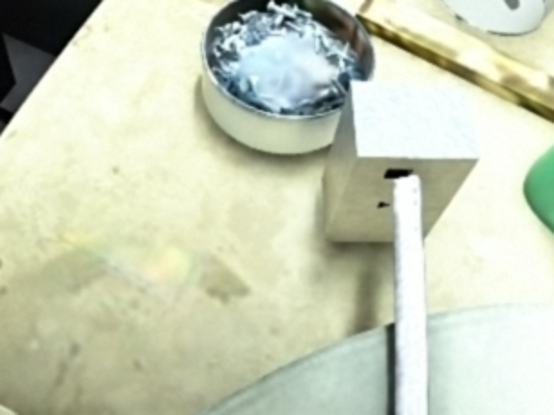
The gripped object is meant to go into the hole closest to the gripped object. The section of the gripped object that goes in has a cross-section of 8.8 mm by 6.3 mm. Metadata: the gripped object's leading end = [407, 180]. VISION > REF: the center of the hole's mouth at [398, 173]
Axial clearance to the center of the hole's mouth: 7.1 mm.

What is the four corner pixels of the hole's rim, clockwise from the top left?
[387, 168], [413, 169], [408, 179], [383, 178]
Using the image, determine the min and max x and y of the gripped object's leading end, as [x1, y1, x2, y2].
[392, 173, 422, 186]
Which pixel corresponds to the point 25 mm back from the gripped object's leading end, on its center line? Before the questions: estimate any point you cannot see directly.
[409, 245]
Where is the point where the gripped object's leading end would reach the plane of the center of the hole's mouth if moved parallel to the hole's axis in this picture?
[405, 163]
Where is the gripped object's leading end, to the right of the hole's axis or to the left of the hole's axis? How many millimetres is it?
3.0 mm right
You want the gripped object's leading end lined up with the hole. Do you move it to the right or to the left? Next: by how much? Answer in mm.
3.0 mm left
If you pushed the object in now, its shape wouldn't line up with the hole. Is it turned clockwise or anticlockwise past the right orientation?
It's turned anticlockwise past it.
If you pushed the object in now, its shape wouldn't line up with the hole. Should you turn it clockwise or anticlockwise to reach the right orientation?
Turn it clockwise.
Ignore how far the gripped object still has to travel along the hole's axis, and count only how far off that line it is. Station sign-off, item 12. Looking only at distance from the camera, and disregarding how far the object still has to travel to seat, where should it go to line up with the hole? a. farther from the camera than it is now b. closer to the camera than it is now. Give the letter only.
a
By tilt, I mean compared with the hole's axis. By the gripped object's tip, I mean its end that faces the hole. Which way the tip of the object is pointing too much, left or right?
It points too much to the right.
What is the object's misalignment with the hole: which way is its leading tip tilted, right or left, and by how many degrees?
Right, 6 degrees
